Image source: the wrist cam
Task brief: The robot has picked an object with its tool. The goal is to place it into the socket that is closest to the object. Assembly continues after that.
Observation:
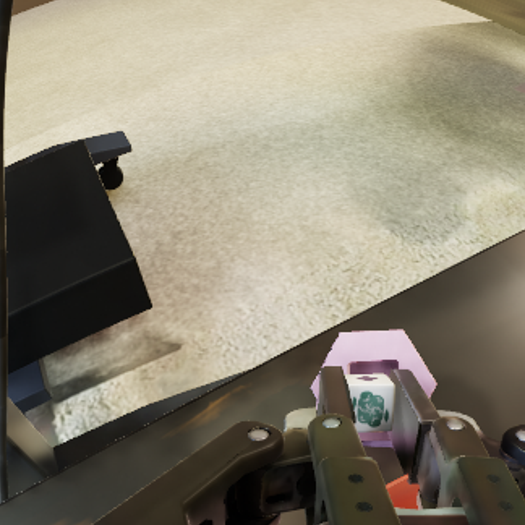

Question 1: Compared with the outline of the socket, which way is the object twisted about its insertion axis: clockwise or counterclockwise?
It's twisted clockwise.
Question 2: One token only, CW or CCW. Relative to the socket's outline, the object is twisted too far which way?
CW
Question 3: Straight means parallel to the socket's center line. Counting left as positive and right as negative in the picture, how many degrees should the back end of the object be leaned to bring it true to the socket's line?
12°
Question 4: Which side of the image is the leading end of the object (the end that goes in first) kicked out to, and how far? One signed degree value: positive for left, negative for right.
12°
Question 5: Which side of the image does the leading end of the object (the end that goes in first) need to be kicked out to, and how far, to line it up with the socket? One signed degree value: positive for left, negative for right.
-12°
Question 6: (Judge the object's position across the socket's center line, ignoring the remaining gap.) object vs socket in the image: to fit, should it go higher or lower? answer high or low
high
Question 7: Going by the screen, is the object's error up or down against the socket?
The error is down on the screen.
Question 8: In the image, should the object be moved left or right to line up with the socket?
Right
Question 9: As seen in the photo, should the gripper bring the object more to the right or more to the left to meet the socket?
It should bring it more to the right.
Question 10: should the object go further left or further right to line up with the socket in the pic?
further right
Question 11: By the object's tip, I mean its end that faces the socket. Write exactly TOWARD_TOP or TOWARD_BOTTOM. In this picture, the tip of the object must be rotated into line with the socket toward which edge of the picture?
TOWARD_BOTTOM
